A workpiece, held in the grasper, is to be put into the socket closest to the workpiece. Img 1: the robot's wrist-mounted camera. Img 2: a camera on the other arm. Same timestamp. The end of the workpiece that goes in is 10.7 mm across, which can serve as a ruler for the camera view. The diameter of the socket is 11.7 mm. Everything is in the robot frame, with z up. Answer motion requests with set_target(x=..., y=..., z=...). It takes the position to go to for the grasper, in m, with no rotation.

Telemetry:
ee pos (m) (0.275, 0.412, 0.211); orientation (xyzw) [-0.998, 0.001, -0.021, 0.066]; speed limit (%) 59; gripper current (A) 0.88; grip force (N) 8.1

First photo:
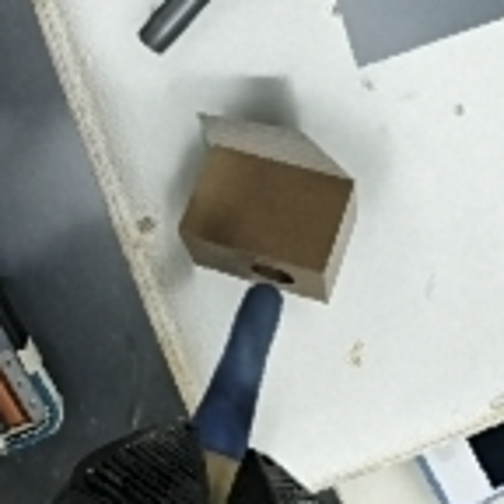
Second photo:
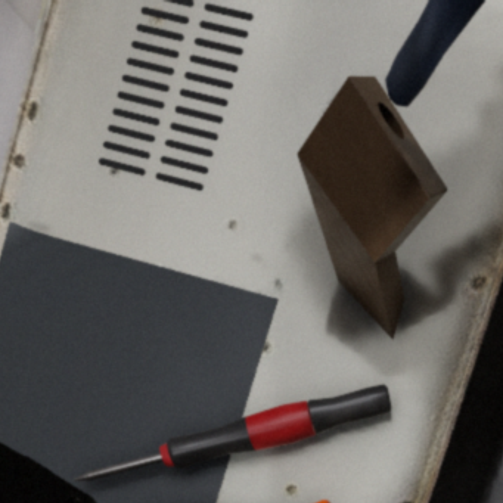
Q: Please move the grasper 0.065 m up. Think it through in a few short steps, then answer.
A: Now at (0.275, 0.412, 0.211)
Move by (0.000, 0.000, 0.065)
x: 0.275 + 0.000 = 0.275
y: 0.412 + 0.000 = 0.412
z: 0.211 + 0.065 = 0.276
=> set_target(x=0.275, y=0.412, z=0.276)
